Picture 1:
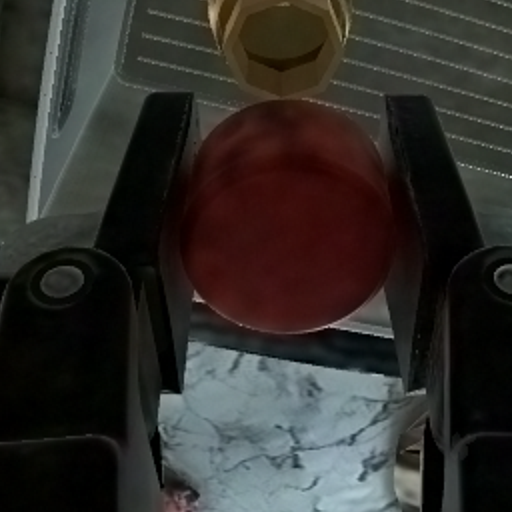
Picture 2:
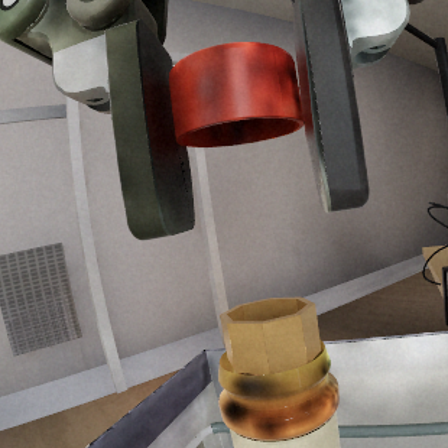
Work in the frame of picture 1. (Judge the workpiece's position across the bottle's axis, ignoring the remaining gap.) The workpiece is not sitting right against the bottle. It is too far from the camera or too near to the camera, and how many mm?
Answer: Too far from the camera, by 3.7 mm.

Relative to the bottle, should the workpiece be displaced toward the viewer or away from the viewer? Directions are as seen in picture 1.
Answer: Toward the viewer

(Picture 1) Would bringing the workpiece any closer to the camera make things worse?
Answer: No
